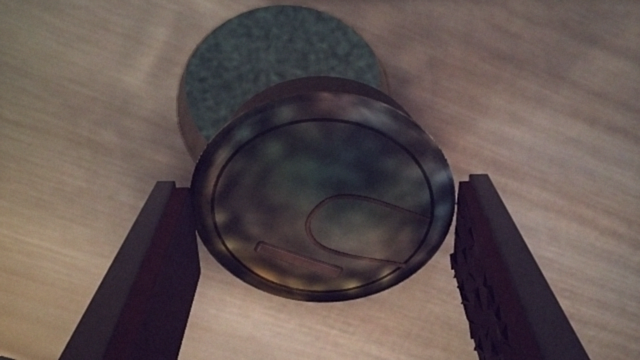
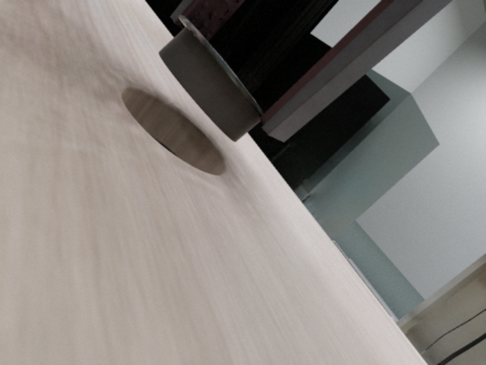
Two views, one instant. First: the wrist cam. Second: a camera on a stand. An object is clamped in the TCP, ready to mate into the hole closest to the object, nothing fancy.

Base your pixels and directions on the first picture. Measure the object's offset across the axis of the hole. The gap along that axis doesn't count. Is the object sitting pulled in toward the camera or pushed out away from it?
Pushed out away from the camera, 9 mm.
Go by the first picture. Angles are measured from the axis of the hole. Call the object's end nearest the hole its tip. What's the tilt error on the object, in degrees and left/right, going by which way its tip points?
5.2° right
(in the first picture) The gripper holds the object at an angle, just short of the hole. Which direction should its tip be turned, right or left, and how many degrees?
Left, 5.2 degrees
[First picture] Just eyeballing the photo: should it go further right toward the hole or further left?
It should go further left.
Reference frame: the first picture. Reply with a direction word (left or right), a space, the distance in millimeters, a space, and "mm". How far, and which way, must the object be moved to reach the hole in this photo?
left 6 mm
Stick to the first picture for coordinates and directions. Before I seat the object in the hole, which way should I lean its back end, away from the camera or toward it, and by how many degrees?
Toward the camera, by 9.4 degrees.
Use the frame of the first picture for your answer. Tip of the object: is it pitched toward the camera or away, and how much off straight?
Toward, 9.4°
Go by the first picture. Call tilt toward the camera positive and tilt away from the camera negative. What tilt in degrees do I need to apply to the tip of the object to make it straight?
-9.4°
